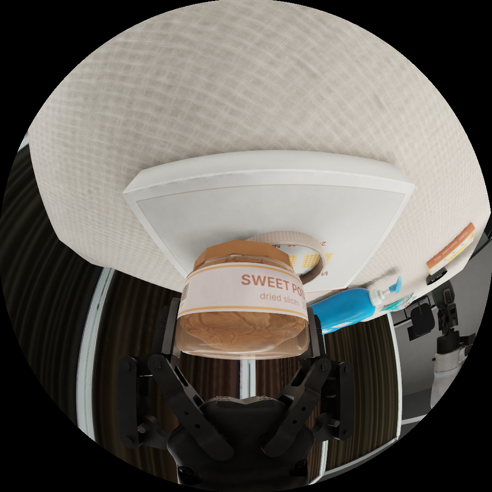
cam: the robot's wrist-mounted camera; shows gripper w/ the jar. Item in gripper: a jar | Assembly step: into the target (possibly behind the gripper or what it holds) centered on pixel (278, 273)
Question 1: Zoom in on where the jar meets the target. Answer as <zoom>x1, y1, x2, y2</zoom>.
<zoom>70, 100, 360, 390</zoom>
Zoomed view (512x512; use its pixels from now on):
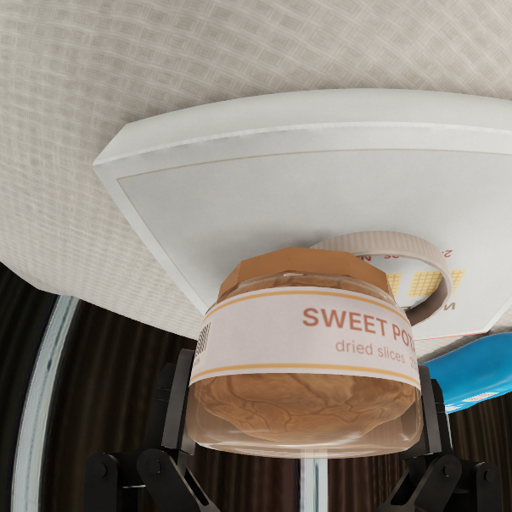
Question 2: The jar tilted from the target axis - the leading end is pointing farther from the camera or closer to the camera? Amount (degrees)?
2° farther
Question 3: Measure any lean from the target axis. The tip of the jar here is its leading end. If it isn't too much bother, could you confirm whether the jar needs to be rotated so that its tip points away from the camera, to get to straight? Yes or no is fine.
No
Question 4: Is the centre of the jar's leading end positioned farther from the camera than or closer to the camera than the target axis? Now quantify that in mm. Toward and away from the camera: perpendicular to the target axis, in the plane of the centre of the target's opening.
12.4 mm closer
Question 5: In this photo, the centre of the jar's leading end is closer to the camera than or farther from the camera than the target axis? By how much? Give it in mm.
12.4 mm closer
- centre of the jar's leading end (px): [307, 305]
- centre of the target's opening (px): [368, 305]
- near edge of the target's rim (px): [374, 255]
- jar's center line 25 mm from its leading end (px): [305, 358]
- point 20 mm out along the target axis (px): [372, 344]
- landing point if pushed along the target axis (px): [307, 295]
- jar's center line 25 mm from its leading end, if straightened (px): [306, 359]
